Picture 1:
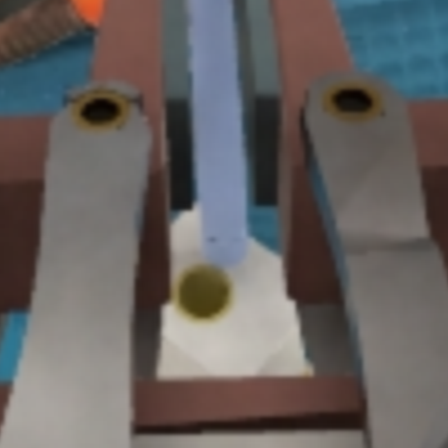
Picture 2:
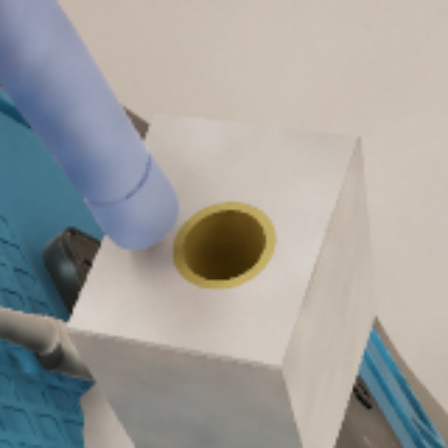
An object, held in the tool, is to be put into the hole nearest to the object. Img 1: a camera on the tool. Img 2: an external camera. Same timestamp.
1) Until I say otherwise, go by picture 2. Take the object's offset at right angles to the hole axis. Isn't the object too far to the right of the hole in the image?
No

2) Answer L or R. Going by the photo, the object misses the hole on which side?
L

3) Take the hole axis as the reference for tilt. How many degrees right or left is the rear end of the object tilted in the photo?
8.3° left.

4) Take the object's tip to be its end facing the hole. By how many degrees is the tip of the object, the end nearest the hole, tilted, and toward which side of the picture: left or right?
8.3° to the right

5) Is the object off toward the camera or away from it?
away

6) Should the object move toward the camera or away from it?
toward
